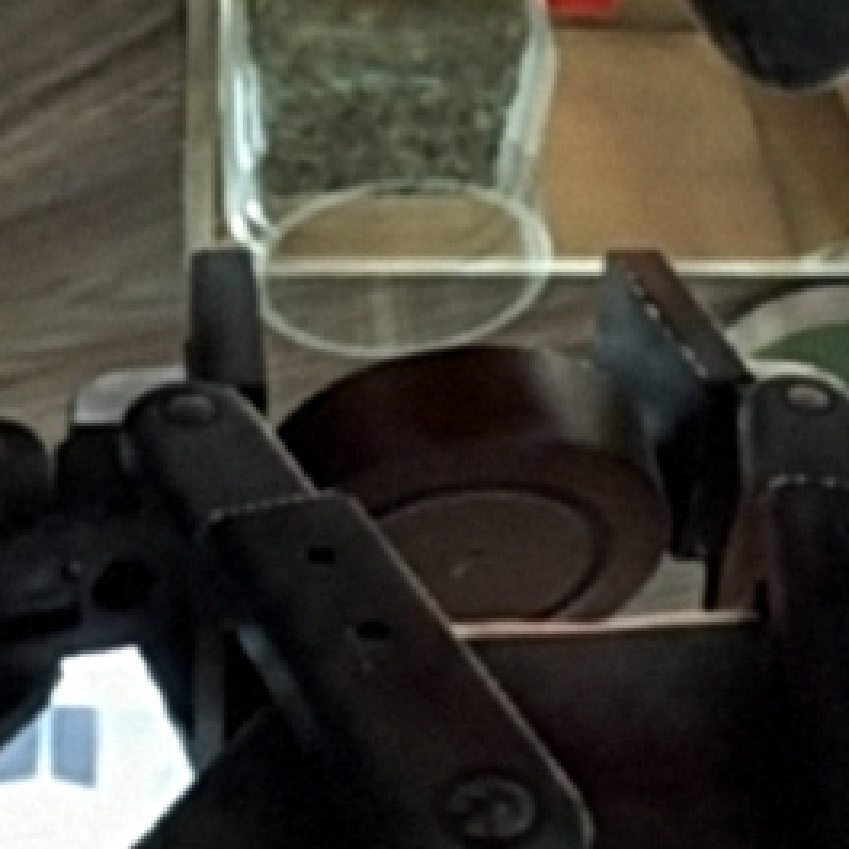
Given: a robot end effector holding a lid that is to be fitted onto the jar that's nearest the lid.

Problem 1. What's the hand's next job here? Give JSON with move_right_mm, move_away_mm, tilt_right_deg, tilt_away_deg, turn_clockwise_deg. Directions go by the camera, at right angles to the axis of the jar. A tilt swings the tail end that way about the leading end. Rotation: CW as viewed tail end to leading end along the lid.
{"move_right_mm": -3.4, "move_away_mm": 4.5, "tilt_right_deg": -2, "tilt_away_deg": 10, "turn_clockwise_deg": 0}
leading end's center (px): [452, 477]
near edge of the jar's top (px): [386, 179]
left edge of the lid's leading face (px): [255, 503]
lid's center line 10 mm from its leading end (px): [463, 552]
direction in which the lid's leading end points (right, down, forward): [0.01, -0.73, 0.68]
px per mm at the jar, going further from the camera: 4.6
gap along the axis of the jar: 30.8 mm
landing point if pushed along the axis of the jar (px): [424, 250]
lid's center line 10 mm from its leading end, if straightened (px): [461, 560]
